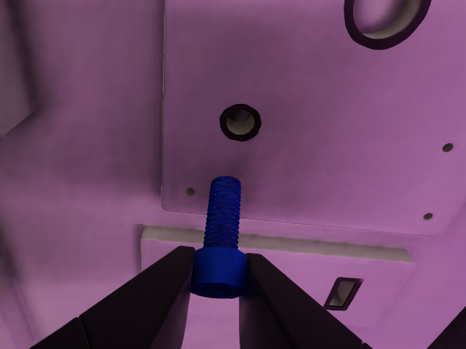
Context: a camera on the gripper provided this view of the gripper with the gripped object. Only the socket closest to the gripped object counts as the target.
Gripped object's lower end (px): (225, 184)
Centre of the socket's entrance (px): (240, 123)
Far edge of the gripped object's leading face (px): (226, 192)
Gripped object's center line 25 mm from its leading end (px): (220, 277)
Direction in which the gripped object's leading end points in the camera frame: [0.04, -0.82, 0.57]
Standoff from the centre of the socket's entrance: 21 mm
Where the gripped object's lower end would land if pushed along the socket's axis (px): (226, 146)
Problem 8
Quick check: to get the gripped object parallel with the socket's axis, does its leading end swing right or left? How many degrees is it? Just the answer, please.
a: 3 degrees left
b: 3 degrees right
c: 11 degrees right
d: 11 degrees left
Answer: a
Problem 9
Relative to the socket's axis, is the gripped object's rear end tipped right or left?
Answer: Left
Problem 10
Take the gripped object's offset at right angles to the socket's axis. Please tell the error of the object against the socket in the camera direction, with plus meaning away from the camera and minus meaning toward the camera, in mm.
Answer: +8 mm
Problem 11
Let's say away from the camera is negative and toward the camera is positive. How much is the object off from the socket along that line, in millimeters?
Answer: -8 mm
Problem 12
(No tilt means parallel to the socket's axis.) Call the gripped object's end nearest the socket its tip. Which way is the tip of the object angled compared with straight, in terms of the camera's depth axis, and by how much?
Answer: Toward the camera, 21°
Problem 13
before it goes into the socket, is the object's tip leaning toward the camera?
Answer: yes
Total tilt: 21 degrees
